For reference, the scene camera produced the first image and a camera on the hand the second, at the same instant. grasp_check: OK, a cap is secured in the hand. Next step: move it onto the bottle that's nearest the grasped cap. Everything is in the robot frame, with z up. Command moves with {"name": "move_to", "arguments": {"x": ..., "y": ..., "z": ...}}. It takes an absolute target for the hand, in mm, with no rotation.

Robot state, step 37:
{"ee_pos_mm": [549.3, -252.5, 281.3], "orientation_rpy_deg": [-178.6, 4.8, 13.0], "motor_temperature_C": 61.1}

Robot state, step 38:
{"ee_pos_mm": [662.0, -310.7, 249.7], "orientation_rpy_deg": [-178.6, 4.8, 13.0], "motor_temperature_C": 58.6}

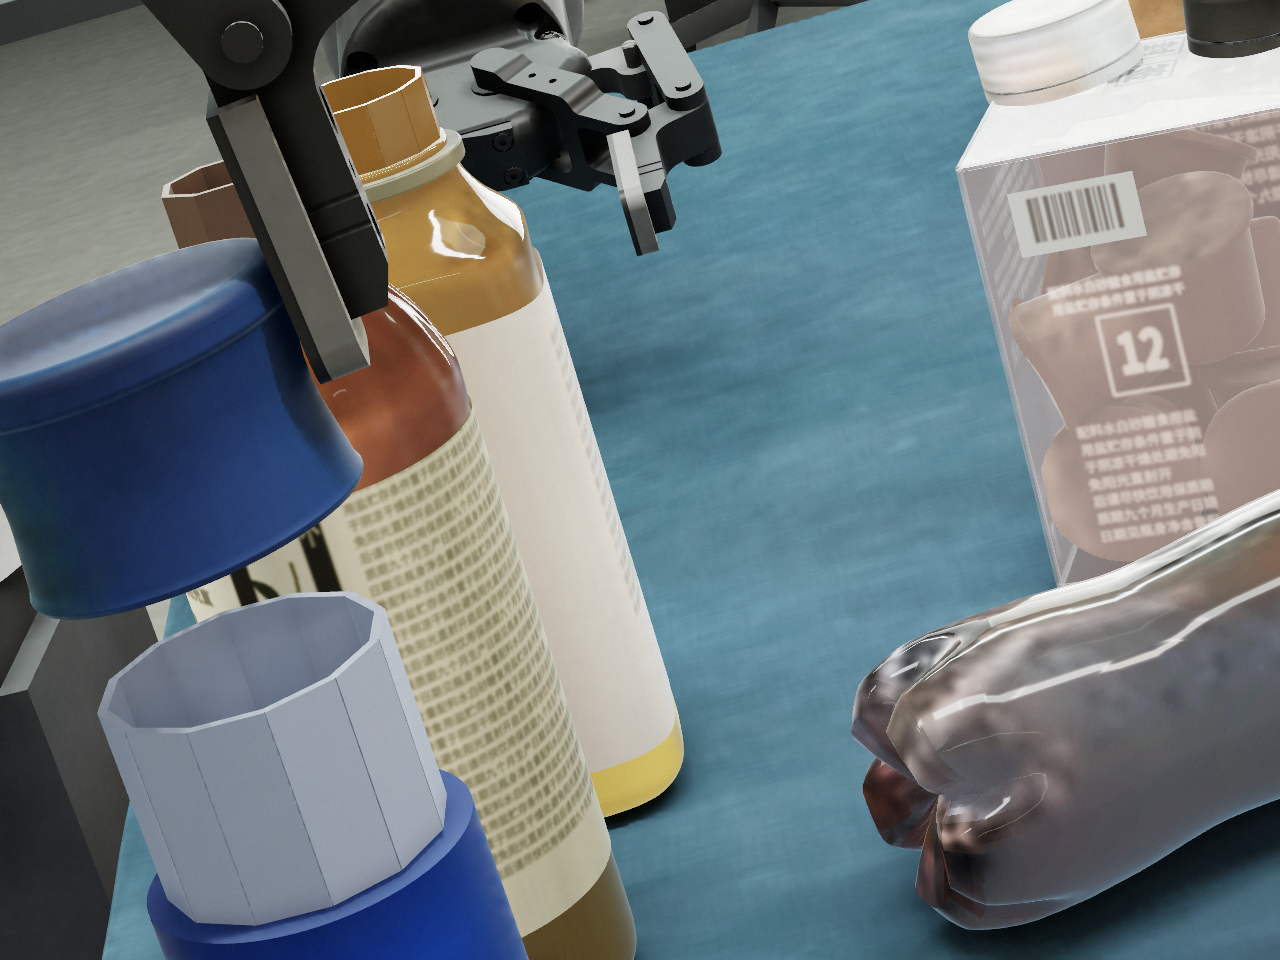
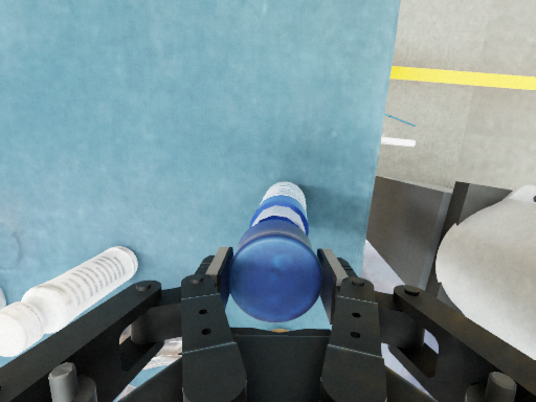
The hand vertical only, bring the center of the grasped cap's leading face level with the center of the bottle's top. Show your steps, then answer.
Now at [662.0, -310.7, 249.7]
Move by [0.0, 0.0, -17.3]
x: 662.0 + 0.0 = 662.0
y: -310.7 + 0.0 = -310.7
z: 249.7 - 17.3 = 232.4
Answer: {"name": "move_to", "arguments": {"x": 662.0, "y": -310.7, "z": 232.4}}

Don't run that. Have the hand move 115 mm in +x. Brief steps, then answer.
Now at [662.0, -310.7, 249.7]
Move by [115.0, 0.0, 0.0]
x: 662.0 + 115.0 = 777.0
y: -310.7 + 0.0 = -310.7
z: 249.7 + 0.0 = 249.7
Answer: {"name": "move_to", "arguments": {"x": 777.0, "y": -310.7, "z": 249.7}}
